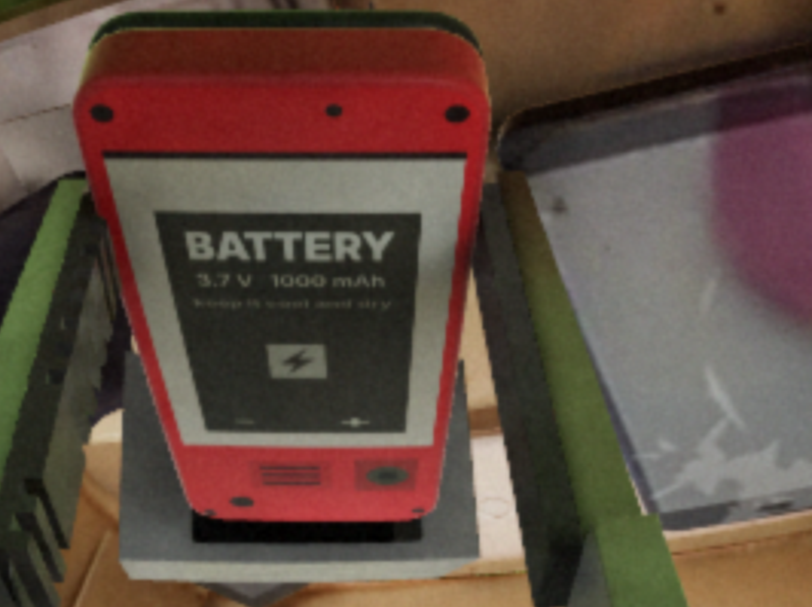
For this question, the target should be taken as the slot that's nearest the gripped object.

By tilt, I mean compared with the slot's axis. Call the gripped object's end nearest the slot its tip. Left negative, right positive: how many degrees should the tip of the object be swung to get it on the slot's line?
-9°

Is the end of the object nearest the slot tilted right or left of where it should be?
right

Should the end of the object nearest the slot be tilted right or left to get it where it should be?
left

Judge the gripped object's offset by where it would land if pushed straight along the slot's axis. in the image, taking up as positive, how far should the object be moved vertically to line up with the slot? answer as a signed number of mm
-1.7 mm

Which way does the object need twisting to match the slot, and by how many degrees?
Counterclockwise, 3°

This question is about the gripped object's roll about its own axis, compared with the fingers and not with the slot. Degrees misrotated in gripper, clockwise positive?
+2°

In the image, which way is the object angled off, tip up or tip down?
Tip down

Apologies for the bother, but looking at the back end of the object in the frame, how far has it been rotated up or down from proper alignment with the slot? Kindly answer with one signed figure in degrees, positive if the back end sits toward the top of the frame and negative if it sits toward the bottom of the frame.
+14°

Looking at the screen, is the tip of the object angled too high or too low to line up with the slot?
Too low
